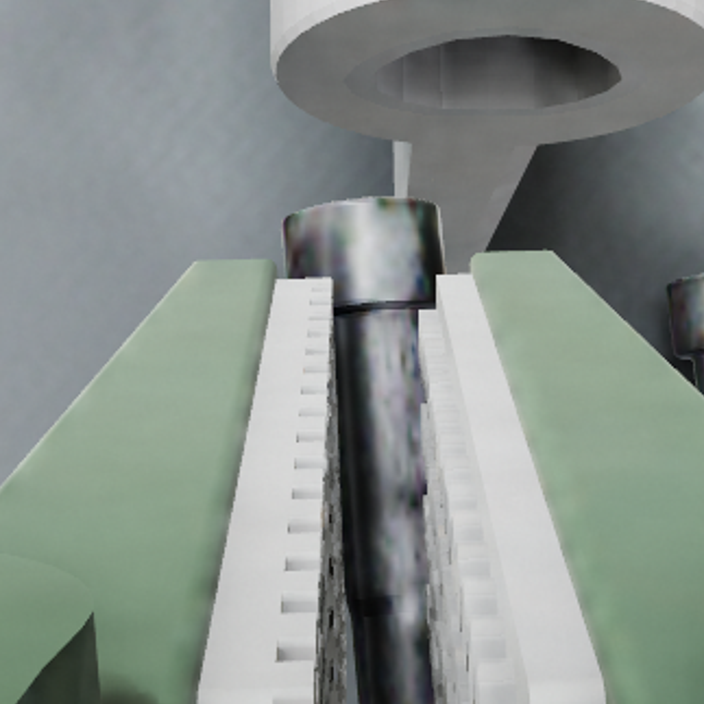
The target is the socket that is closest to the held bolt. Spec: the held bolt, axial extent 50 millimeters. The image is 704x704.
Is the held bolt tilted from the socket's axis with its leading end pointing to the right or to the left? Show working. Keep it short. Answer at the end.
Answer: Leading end at [359, 207]
20 mm back along its center line: [392, 551]
If it were straight, that would be at [364, 550]
The difference has a component of 27.2 px to the right
At about 17.61 px/mm, that's 27.2 / 17.61 = 1.5 mm
Its tail end leans asin(1.5 / 20) = 4° that way, so its leading end points to the left
Answer: Left
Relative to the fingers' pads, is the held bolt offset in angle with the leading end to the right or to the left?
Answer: Left
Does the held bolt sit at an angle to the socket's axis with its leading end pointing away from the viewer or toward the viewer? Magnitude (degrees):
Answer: 5 deg toward
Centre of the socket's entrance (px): [497, 73]
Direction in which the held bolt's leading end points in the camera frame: [-0.10, -0.99, 0.06]
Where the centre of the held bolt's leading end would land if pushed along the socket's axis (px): [358, 76]
